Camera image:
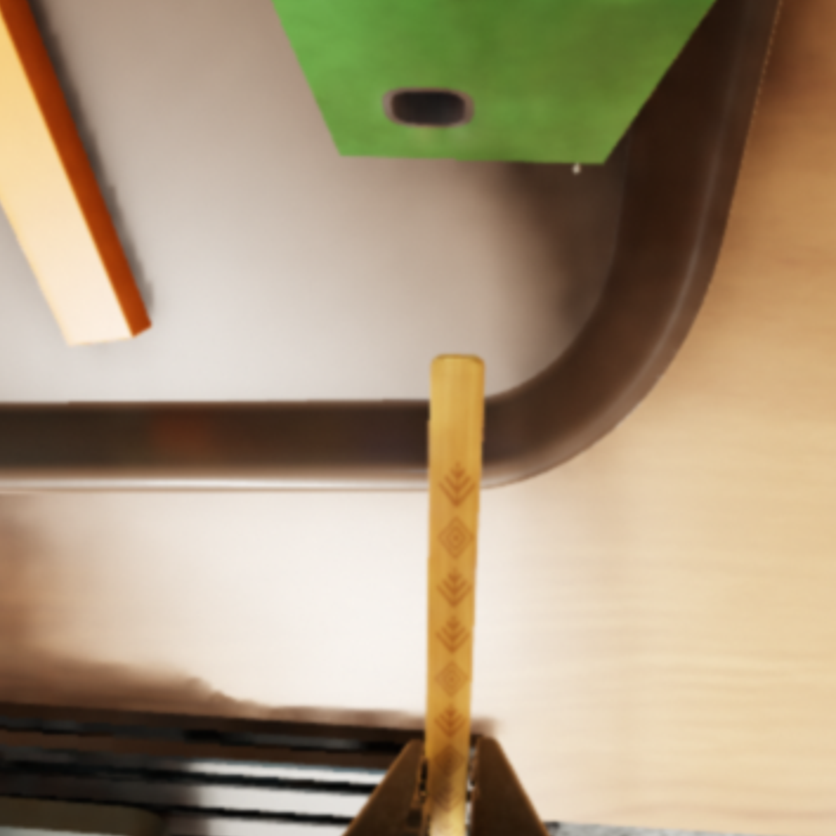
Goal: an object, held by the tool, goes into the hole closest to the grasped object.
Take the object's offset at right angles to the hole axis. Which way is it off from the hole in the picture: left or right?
Right
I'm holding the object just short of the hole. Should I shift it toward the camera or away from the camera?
I should shift it toward the camera.
